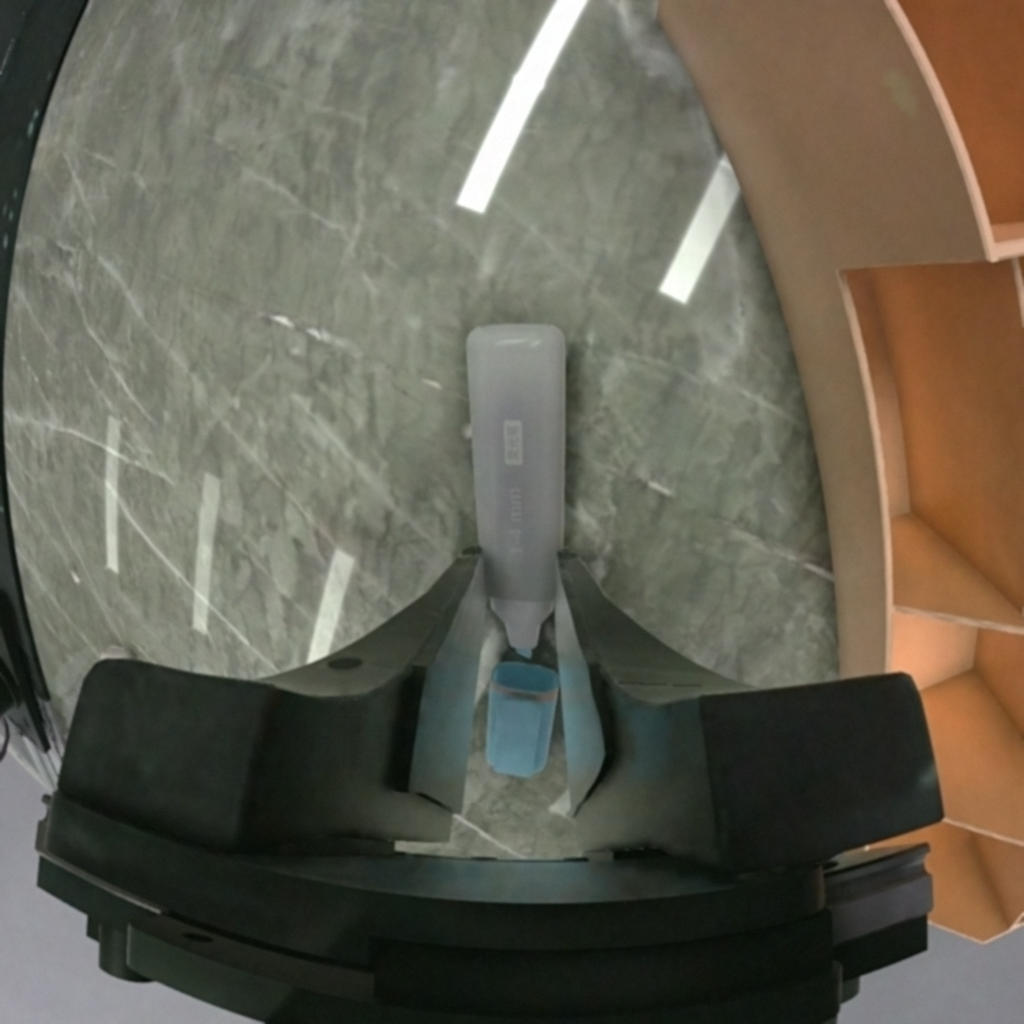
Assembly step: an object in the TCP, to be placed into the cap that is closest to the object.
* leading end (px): (526, 656)
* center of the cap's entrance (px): (525, 677)
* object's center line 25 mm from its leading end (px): (525, 594)
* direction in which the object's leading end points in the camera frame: [0.03, 0.89, 0.46]
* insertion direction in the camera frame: [-0.06, 0.92, 0.39]
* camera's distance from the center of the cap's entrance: 18.0 cm
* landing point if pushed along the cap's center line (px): (523, 682)

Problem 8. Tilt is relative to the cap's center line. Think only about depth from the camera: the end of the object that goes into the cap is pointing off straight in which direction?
Away from the camera

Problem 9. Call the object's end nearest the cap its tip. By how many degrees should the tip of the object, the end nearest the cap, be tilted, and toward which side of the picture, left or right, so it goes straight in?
5° to the left

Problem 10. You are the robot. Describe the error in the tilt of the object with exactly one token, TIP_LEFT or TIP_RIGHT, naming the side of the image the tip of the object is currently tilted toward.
TIP_RIGHT

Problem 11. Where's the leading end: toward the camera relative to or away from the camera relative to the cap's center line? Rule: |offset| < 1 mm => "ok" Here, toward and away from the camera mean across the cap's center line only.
toward
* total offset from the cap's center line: 2.4 mm
